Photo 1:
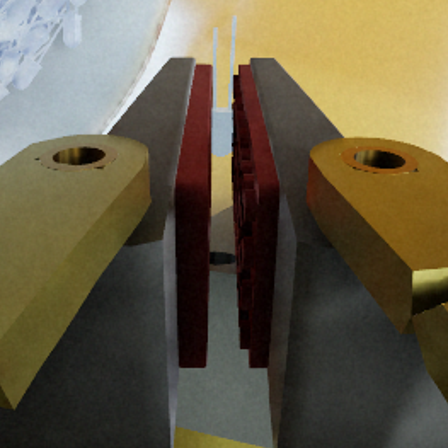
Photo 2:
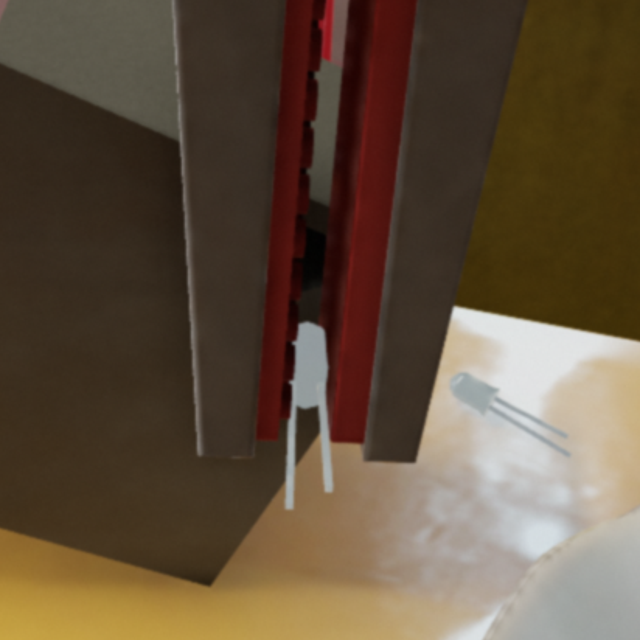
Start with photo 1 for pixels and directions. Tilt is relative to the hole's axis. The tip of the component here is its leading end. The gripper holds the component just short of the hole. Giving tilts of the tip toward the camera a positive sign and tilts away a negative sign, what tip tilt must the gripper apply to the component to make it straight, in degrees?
+5°

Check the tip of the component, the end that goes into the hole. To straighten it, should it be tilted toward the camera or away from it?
Toward the camera

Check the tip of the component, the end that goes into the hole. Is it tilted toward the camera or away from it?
Away from it

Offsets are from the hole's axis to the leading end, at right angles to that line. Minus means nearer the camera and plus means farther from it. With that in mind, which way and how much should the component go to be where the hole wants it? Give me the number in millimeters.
+6.4 mm

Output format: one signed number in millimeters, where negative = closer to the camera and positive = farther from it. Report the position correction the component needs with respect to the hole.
6.4
